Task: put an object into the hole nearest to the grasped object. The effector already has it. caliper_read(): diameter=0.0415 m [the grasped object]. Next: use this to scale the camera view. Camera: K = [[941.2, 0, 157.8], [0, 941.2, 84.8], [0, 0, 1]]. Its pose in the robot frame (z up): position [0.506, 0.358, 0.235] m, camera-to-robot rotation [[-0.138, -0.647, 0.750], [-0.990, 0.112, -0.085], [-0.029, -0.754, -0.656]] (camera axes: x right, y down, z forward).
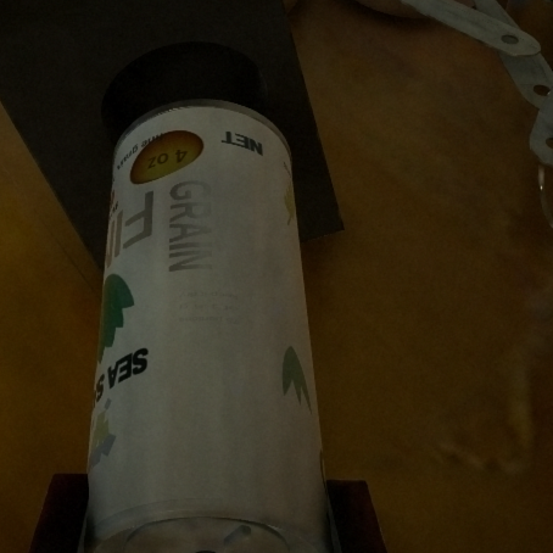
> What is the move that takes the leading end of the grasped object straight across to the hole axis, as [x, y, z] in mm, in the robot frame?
[0.0, 0.5, -1.7]

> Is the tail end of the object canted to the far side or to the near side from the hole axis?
Near side

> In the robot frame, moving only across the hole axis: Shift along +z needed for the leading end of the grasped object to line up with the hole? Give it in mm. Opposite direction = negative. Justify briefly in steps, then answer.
Move right ≈ -0.7 mm, along [0.00, -0.99, 0.16]
Move to the far side ≈ 1.6 mm, along [0.00, -0.16, -0.99]
z: -0.7 × 0.16 + 1.6 × -0.99 = -1.7 mm
So: -1.7

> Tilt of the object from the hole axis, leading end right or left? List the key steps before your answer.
Leading end at [201, 164]
50 mm back along its center line: [203, 350]
If it were straight, that would be at [246, 349]
The difference has a component of 41.8 px left
At about 5.2 px/mm, that's 41.8 / 5.2 = 8.0 mm
Its tail end leans asin(8.0 / 50) = 9° that way, so its leading end points right
So: Right

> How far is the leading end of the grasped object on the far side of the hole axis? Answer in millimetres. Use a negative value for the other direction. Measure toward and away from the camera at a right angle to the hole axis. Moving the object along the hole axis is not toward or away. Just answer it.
-1.6

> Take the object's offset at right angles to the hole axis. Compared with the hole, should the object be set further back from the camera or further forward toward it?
Further back

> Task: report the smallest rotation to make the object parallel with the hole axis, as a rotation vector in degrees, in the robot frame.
[0, -1, 9]

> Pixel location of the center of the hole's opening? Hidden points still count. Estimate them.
[185, 108]

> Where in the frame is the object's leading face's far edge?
[215, 223]

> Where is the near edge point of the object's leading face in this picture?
[186, 98]

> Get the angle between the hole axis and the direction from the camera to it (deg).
43°

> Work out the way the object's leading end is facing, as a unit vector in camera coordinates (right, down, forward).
[0.03, -0.65, 0.76]

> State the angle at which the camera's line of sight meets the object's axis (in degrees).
45°

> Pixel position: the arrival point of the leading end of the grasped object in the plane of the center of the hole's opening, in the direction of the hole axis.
[186, 103]

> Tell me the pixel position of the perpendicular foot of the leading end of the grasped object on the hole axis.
[199, 170]
